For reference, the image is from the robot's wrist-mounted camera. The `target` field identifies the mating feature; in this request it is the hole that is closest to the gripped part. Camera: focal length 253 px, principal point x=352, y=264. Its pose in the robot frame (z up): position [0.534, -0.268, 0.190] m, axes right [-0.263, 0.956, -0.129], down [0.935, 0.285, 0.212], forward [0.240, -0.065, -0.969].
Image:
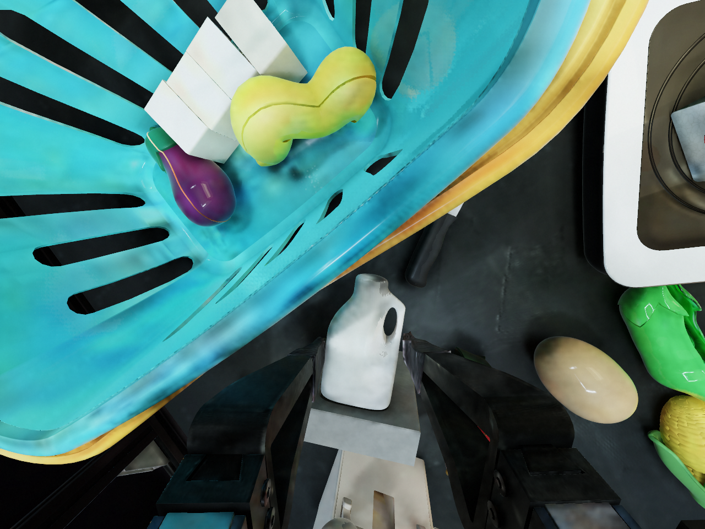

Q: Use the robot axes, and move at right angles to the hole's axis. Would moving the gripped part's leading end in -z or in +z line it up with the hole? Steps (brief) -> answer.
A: Move right ≈ -0.5 mm, along [-0.16, 0.99, -0.03]
Move away from the camera ≈ 3.6 mm, along [0.00, -0.03, -1.00]
z: -0.5 × -0.03 + 3.6 × -1.0 = -3.6 mm
So: -z
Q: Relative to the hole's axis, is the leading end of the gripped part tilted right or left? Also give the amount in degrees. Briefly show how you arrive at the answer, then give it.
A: Leading end at x=355, y=390
50 mm back along its center line: x=367, y=312
If it were straight, that would be at x=365, y=314
The difference has a component of 1.4 px right
At about 1.77 px/mm, that's 1.4 / 1.77 = 0.8 mm
Its back end leans asin(0.8 / 50) = 1° that way, so its leading end points left
So: Left, 1°
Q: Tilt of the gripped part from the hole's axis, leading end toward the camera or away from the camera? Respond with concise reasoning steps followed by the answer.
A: If it were straight, the gripped part would be seen about 51° from end-on
It's seen about 54° from end-on
Its back end leans 54 - 51 = 3° away from the camera, so its leading end points toward the camera
So: Toward
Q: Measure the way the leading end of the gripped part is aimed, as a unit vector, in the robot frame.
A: [0.99, 0.15, 0.05]
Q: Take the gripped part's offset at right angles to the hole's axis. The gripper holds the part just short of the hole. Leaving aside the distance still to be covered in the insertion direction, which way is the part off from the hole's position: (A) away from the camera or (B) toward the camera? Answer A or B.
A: B
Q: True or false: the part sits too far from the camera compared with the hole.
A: False
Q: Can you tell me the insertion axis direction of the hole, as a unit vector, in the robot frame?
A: [0.99, 0.16, 0.00]
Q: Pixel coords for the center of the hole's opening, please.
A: x=355, y=388
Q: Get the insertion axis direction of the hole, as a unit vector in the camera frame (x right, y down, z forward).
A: [-0.11, 0.97, 0.23]
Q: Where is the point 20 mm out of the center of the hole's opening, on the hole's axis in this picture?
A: x=359, y=359
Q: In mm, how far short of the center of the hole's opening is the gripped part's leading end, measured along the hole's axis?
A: 1.2 mm
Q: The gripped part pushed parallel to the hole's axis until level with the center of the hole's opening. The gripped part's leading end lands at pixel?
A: x=355, y=392
